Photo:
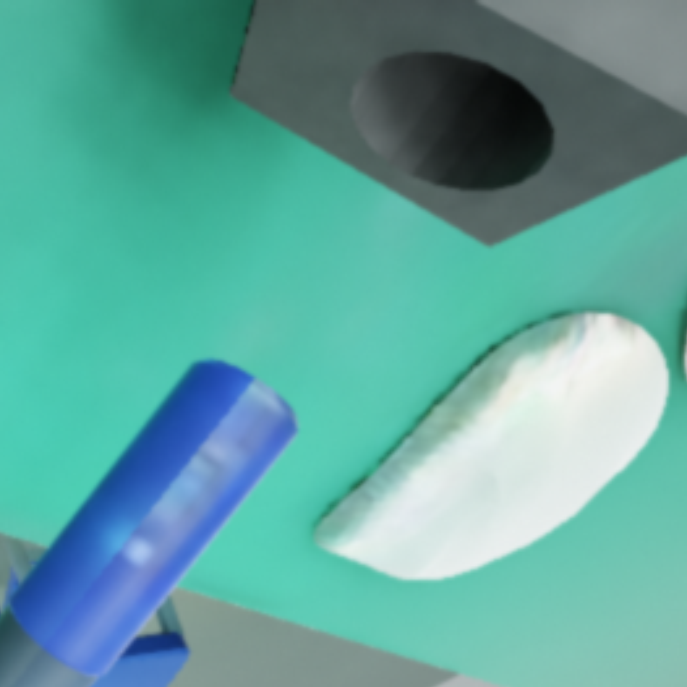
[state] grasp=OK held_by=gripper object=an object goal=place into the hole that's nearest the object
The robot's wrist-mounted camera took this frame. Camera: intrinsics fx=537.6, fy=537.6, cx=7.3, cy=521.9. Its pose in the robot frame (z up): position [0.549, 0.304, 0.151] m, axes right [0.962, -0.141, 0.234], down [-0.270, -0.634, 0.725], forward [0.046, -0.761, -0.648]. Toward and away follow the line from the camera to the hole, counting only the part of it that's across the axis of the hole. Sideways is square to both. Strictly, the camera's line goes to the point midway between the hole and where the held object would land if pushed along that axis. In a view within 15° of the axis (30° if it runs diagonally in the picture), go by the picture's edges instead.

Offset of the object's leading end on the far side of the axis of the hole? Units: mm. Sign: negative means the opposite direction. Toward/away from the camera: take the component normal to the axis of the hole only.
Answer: 4.5

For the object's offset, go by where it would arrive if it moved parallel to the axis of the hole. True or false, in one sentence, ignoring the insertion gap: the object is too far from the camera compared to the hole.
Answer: True, it is too far from the camera.

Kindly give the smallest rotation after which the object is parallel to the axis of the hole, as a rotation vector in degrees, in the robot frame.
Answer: [4, -2, 7]

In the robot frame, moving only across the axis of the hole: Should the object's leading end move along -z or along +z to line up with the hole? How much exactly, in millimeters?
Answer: +z, 2.5 mm

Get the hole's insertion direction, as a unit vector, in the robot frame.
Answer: [0.70, 0.66, -0.26]

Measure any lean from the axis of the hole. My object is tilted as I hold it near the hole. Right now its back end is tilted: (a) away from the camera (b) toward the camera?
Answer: b

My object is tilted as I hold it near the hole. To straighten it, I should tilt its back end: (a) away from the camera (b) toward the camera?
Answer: a

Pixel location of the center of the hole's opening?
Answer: (441, 128)

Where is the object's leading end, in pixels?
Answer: (247, 391)

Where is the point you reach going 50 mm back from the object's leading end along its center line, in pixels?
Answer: (25, 672)

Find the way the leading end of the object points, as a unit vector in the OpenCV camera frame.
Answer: [0.58, -0.79, -0.18]

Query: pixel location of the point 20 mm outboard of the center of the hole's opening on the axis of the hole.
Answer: (311, 301)

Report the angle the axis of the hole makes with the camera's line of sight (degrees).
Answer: 62°

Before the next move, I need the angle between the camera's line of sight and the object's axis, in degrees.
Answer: 76°

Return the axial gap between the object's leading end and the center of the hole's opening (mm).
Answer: 31.6 mm
